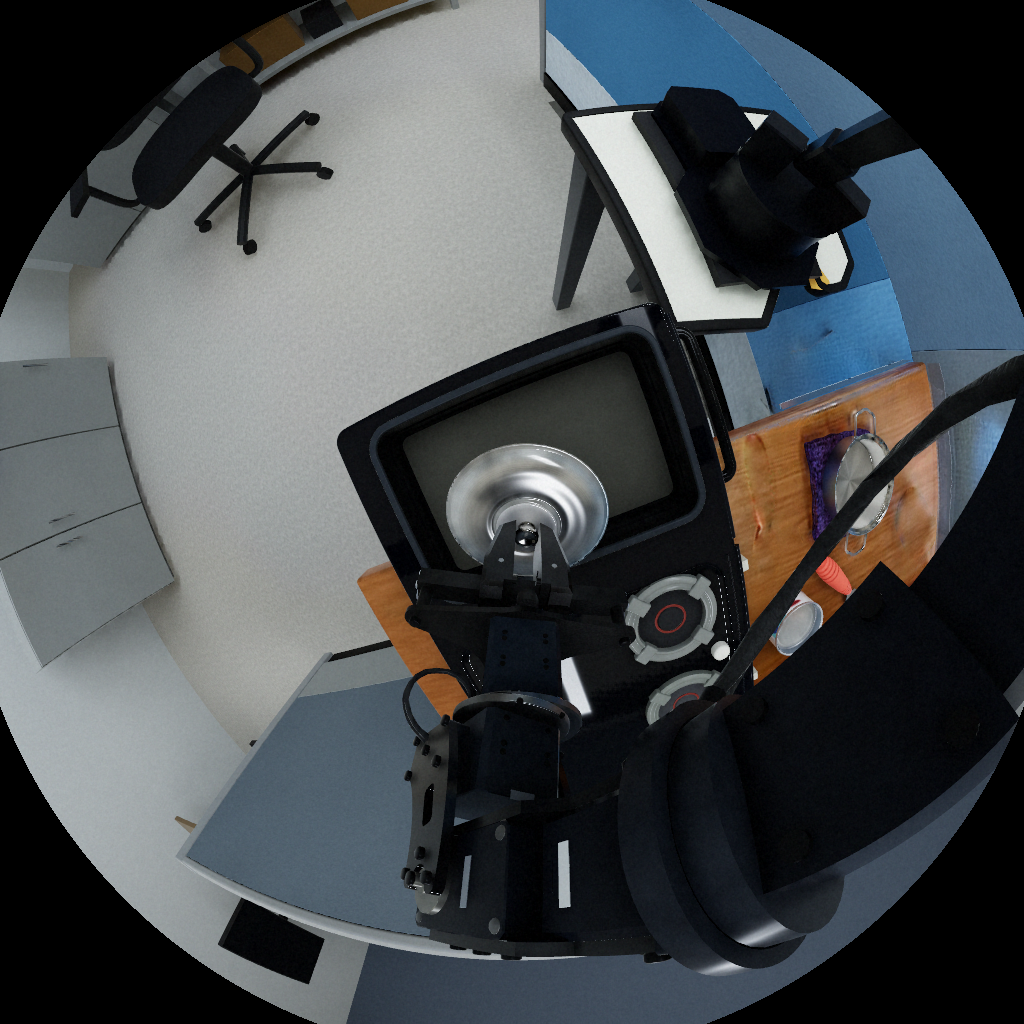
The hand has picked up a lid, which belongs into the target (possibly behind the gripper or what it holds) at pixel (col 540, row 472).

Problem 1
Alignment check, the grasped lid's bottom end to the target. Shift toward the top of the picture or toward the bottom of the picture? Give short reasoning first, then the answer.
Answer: Leading end at (527, 517), target at (540, 472)
Gap along the axis ≈ 47.8 mm
Pushed straight in, it lands at (528, 498)
Its miss has a component of 26.7 px toward the bottom of the picture
Scale that way ≈ 1.4 px/mm
Offset = 26.7 / 1.4 = 19.1 mm
Final answer: Up

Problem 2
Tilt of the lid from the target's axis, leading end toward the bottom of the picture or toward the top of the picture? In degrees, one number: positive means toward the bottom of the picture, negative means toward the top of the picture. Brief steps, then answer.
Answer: Leading end at (527, 517)
10 mm back along its center line: (526, 527)
If it were straight, that would be at (526, 522)
The difference has a component of 5.9 px toward the bottom of the picture
At about 1.7 px/mm, that's 5.9 / 1.7 = 3.5 mm
Its tail end leans asin(3.5 / 10) = 20° that way, so its leading end points toward the top of the picture
Final answer: -20
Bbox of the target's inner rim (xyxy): [368, 326, 704, 603]
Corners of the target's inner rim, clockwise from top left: (368, 439), (644, 326), (704, 509), (446, 603)
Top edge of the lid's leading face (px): (527, 442)
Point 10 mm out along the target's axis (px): (540, 474)
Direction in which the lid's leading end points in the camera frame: [0.05, -0.58, 0.81]
